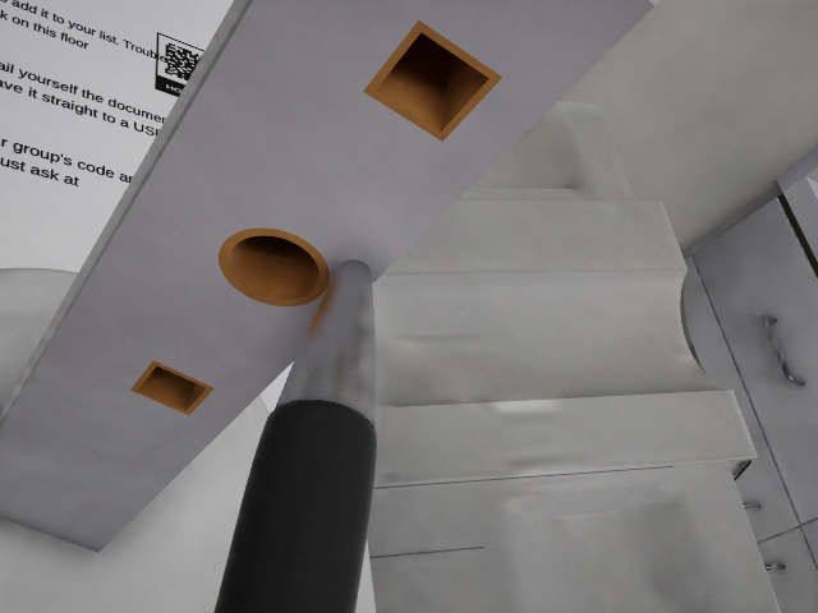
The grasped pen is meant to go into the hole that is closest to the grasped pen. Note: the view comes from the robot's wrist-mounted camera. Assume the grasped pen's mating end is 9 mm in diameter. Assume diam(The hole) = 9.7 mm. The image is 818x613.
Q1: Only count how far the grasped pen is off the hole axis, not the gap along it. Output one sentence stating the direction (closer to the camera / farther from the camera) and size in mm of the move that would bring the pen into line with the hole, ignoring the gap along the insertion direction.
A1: Move it 4.5 mm farther from the camera.
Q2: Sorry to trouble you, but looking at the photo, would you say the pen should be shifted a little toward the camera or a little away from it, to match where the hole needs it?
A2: away
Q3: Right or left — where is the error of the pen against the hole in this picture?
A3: Right
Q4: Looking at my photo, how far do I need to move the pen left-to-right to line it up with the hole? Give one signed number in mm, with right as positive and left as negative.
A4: -8.1 mm
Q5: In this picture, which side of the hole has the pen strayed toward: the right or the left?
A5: It has strayed toward the right.
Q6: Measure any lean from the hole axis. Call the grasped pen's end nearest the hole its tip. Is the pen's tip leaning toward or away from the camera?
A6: It's leaning toward the camera.
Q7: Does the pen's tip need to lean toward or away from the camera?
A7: It needs to lean away from the camera.
